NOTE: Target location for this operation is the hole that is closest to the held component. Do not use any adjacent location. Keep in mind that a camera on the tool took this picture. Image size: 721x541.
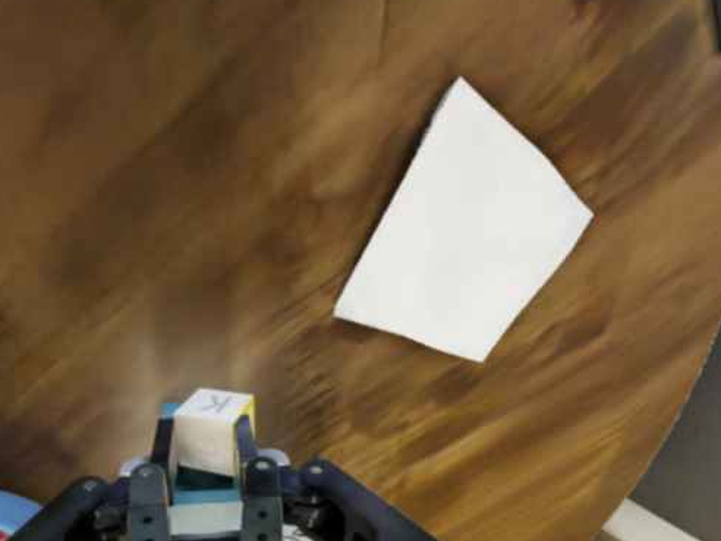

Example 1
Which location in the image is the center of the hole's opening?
(207,472)
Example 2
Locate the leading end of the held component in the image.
(218,455)
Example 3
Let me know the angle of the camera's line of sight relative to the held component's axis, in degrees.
56
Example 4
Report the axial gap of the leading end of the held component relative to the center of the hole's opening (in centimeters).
0.39
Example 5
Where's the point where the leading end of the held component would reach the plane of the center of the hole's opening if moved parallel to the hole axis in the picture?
(217,462)
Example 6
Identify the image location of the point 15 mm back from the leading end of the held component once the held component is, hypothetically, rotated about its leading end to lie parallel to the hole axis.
(218,428)
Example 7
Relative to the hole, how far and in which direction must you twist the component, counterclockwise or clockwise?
Twist it 29° counterclockwise.
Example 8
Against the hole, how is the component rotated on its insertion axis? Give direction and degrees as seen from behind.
Clockwise 29°
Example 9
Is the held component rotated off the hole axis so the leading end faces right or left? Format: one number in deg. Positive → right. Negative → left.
5
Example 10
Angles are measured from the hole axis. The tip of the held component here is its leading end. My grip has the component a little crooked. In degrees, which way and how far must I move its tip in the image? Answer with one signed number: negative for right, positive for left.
5°
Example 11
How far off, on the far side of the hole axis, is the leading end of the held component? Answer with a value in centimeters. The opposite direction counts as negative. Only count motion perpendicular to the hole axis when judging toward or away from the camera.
0.92
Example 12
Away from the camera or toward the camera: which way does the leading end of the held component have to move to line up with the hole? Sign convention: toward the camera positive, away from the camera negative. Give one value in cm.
0.92
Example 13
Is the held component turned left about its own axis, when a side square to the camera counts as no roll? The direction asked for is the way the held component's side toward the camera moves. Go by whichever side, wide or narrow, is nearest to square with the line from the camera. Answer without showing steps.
yes
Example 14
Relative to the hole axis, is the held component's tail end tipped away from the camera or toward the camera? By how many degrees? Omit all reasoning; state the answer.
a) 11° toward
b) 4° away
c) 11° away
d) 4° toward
d
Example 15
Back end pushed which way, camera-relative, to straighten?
Away from the camera.
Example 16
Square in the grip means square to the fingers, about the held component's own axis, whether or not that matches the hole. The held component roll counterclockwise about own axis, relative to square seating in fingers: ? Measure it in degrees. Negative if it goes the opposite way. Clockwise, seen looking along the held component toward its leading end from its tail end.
-25
